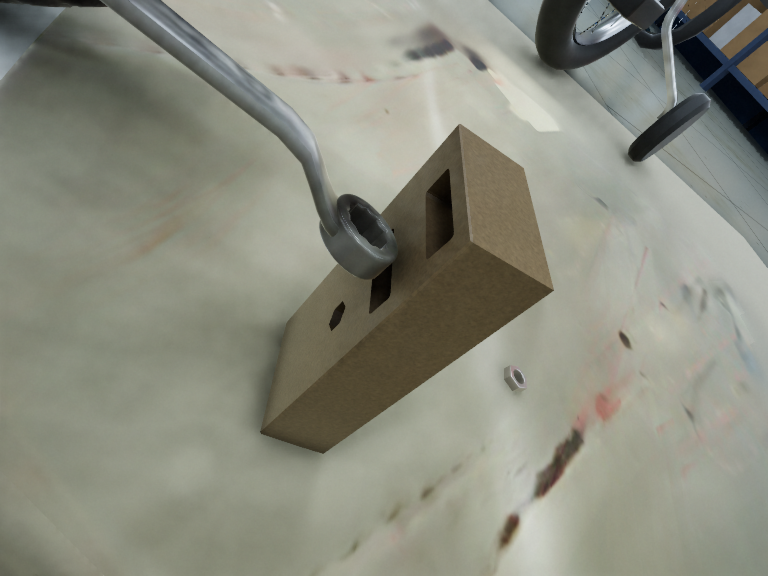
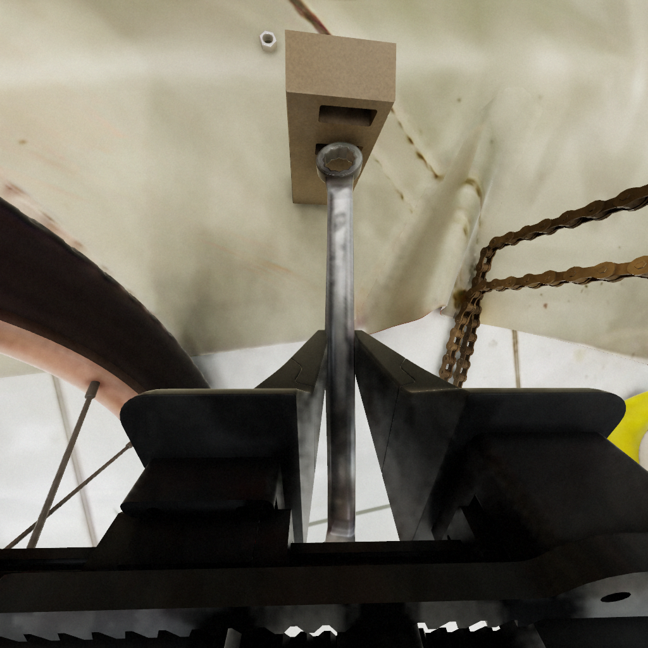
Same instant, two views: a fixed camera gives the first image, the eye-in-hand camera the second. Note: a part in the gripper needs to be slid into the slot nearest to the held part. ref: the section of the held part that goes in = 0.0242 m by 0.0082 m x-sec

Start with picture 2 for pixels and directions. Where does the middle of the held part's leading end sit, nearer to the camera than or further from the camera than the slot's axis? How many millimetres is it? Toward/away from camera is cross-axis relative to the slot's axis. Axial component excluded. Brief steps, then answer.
Picture 2: leading end at (338, 147), slot at (338, 150)
Picture 1: leading end at (388, 257), slot at (382, 269)
Let g be the gap along the axis, d the offset away from picture 2's camera, and s the offset to the right in picture 2
s ≈ 0.2 mm
In picture 2 it looks -1.5 mm out along the axis: 0.84 g + 0.54 d = -1.5
In picture 1 it looks -3.6 mm across the axis (down is positive): 0.86 d + 0.51 s = -3.6
Solving: g = 1.0 mm, d = -4.3 mm
So: 4.3 mm nearer

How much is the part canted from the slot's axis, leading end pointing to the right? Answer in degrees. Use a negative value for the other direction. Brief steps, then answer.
Leading end at (338, 147)
50 mm back along its center line: (339, 238)
If it were straight, that would be at (338, 243)
The difference has a component of 0.4 px to the right
At about 1.89 px/mm, that's 0.4 / 1.89 = 0.2 mm
Its tail end leans asin(0.2 / 50) = 0° that way
So: 0

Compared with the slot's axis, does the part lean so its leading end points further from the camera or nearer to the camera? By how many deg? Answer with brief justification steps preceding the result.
If it were straight, the part would be seen about 57° from end-on
It's seen about 48° from end-on
Its tail end leans 57 - 48 = 9° nearer to the camera, so its leading end points further from the camera
So: 9 degrees further

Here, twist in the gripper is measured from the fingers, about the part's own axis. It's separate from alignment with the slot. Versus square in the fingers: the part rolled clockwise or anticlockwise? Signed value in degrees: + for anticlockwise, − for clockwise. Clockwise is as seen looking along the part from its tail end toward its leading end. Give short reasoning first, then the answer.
Across its leading end, its midline runs from (326, 148) to (350, 146)
Square in the fingers, that would run from (326, 146) to (350, 147)
So it's rolled about 6° anticlockwise
So: 6

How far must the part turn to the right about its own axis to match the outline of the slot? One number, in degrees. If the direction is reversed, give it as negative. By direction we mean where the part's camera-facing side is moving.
11
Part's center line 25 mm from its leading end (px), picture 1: (308, 199)
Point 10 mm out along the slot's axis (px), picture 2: (338, 169)
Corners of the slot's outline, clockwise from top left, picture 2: (316, 143), (363, 146), (358, 157), (314, 154)
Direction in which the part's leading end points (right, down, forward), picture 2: [0.00, -1.00, 0.08]
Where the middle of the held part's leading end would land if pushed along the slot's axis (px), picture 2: (338, 145)
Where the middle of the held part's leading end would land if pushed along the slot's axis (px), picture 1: (391, 258)
